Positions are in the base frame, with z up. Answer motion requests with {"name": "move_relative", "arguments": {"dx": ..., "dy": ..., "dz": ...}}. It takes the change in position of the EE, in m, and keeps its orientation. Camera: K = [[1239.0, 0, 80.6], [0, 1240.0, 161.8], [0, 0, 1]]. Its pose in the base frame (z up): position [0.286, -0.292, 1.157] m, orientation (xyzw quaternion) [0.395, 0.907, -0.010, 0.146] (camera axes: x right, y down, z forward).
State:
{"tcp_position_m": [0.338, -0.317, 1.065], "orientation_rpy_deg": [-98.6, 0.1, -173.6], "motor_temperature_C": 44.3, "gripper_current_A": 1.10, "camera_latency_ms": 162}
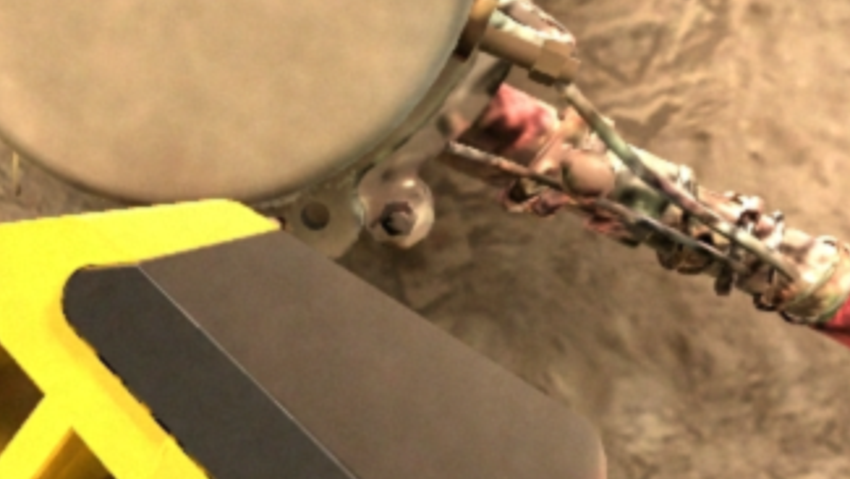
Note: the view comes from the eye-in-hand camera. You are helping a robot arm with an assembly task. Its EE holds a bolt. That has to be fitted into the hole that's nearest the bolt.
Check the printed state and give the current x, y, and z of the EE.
[0.338, -0.317, 1.065]

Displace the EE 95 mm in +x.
{"name": "move_relative", "arguments": {"dx": 0.095, "dy": 0.000, "dz": 0.000}}

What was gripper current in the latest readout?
1.10 A

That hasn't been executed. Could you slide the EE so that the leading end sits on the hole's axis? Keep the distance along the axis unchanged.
{"name": "move_relative", "arguments": {"dx": -0.007, "dy": 0.003, "dz": 0.000}}
